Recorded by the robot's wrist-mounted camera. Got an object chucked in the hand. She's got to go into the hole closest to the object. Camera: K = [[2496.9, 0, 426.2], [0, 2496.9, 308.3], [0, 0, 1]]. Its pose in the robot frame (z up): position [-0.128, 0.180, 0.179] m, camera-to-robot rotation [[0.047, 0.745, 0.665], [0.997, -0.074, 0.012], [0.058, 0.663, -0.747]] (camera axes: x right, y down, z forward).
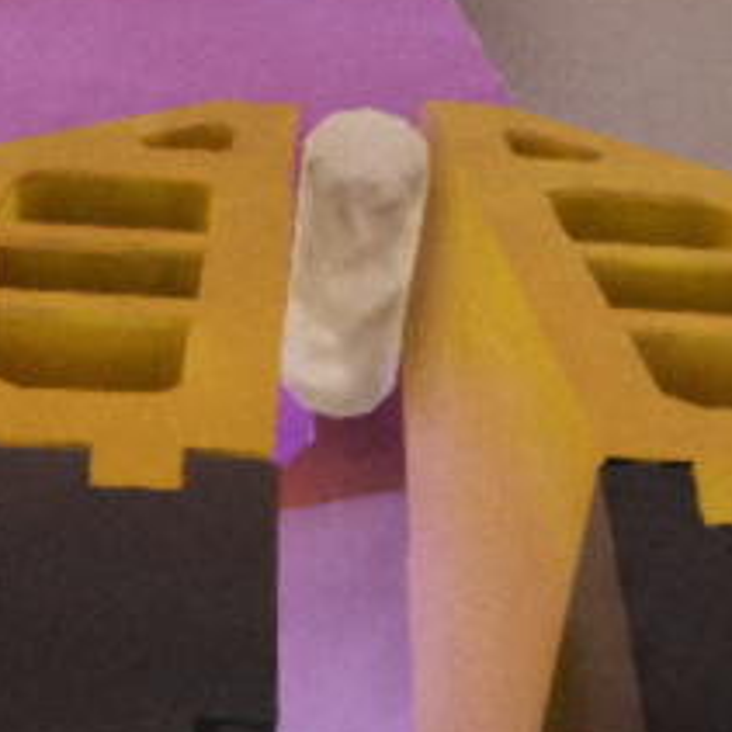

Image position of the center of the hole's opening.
(226, 413)
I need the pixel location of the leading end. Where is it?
(336, 381)
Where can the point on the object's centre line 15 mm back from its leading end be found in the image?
(356, 232)
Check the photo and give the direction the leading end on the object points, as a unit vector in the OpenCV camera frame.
[-0.11, 0.65, 0.75]
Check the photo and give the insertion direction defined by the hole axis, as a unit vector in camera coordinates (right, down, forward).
[-0.10, 0.75, 0.66]
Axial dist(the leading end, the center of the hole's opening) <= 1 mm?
No
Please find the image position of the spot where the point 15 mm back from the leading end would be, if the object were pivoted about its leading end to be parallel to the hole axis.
(354, 209)
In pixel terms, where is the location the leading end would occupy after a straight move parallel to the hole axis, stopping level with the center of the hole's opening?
(331, 427)
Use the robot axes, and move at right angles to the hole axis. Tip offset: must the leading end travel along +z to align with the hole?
No
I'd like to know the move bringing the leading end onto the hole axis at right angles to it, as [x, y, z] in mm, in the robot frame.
[-1.1, -7.1, -1.0]
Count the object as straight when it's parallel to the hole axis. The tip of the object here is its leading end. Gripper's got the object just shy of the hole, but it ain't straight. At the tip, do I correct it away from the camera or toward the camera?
Toward
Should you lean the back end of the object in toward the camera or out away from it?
away
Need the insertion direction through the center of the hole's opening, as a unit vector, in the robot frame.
[0.99, -0.15, 0.00]
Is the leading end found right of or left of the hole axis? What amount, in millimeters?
7.3 mm right
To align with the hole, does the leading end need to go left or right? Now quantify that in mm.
7.3 mm left
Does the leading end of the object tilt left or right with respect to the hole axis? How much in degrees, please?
1° left
